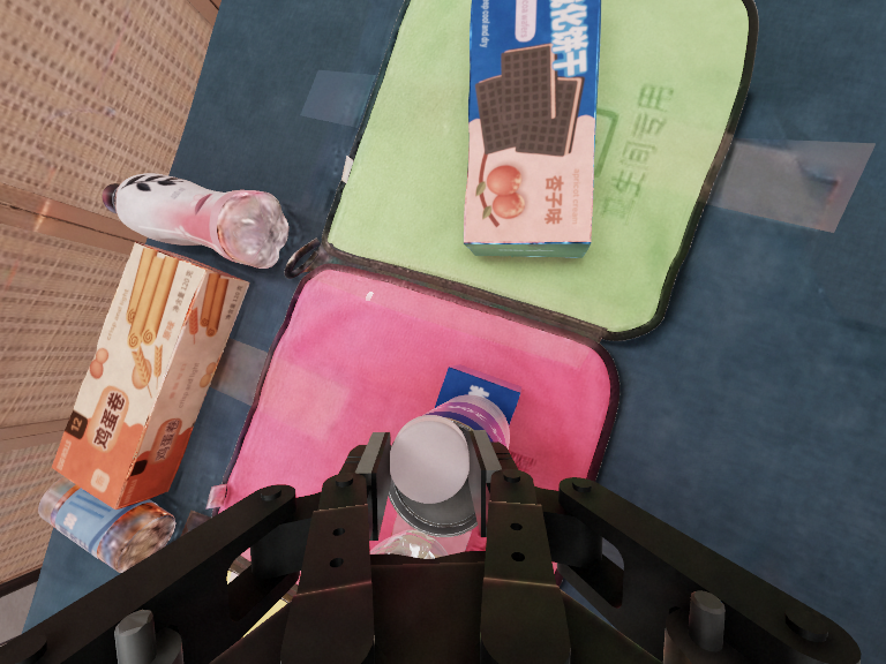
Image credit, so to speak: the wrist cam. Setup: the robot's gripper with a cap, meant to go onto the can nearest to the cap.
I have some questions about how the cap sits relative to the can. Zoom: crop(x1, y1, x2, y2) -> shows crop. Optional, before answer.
crop(280, 374, 570, 664)
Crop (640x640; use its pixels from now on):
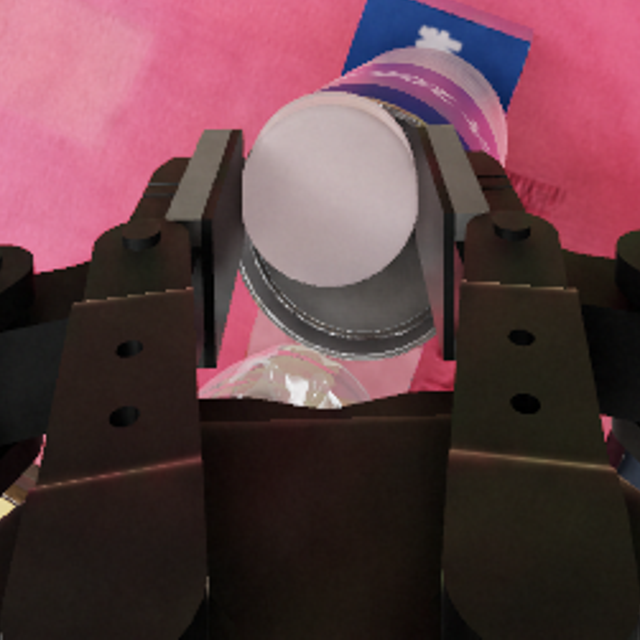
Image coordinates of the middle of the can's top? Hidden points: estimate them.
[352, 224]
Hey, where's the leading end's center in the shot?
[331, 174]
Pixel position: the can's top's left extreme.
[250, 217]
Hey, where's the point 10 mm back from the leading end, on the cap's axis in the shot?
[330, 189]
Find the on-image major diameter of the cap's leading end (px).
168 px
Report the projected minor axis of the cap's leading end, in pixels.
165 px
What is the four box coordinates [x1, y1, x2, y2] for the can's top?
[251, 116, 460, 334]
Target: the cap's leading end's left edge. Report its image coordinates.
[248, 175]
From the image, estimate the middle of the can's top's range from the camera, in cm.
18.0 cm
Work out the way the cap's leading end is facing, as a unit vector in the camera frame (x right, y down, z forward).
[-0.01, 0.05, 1.00]
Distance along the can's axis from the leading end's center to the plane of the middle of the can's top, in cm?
0.7 cm
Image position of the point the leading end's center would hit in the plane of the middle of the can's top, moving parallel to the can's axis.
[340, 166]
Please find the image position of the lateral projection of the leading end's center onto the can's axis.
[345, 234]
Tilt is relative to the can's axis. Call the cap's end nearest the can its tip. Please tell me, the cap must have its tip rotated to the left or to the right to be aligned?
To the right.
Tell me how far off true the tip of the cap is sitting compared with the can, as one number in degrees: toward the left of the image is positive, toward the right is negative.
13°
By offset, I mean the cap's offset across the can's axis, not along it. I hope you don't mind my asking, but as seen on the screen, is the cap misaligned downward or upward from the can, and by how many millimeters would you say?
Upward, 11 mm
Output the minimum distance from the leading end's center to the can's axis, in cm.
1.2 cm
